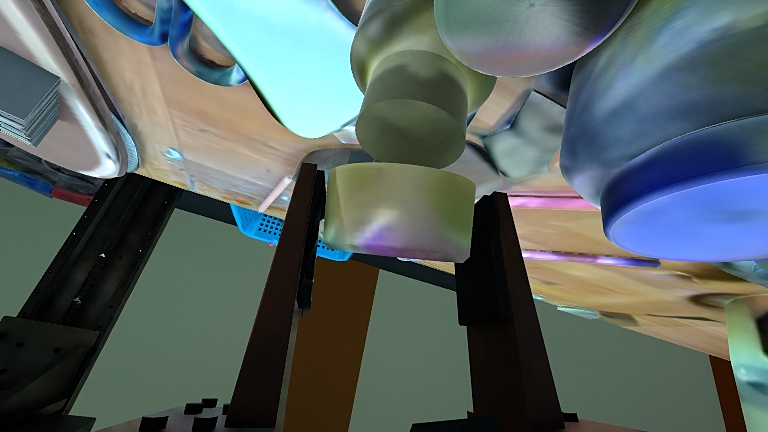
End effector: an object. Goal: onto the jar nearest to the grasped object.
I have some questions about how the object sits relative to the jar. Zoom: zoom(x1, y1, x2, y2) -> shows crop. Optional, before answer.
zoom(280, 50, 540, 310)
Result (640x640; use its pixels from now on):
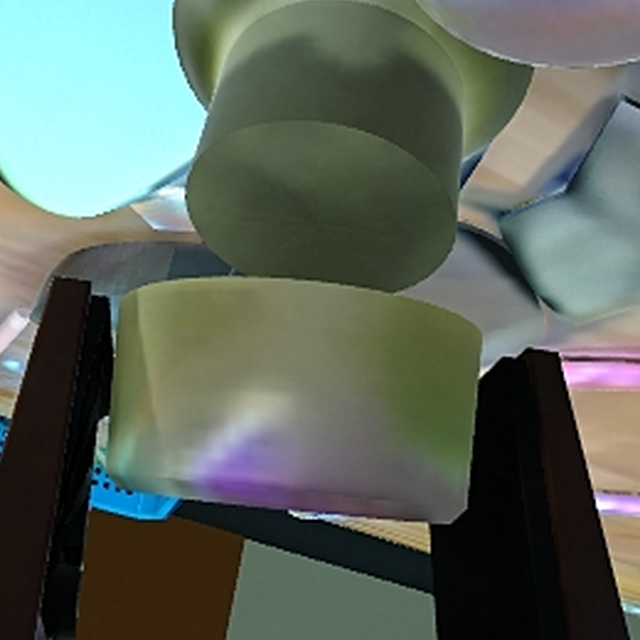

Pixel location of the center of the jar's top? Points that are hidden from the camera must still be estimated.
[319, 224]

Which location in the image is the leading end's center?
[297, 330]

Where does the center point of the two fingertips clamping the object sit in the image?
[292, 375]

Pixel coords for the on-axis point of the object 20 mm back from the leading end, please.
[282, 482]

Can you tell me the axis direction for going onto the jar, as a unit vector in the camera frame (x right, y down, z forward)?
[0.18, -0.89, 0.41]

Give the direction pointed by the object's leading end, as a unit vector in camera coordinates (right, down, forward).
[0.10, -0.99, 0.10]

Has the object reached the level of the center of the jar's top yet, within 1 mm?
No

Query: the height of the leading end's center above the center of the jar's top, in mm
17.7 mm

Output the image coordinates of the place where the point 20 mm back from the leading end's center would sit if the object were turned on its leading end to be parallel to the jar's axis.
[271, 472]

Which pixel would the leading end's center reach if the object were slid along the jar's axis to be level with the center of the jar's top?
[317, 223]

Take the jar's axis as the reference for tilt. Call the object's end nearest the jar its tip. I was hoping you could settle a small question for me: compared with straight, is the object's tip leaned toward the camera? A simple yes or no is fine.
Yes

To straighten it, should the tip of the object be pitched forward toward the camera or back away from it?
The tip should be pitched back away from the camera.

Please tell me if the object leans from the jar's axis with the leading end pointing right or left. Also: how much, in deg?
Left, 4.7 deg

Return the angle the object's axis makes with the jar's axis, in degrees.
19.1 deg
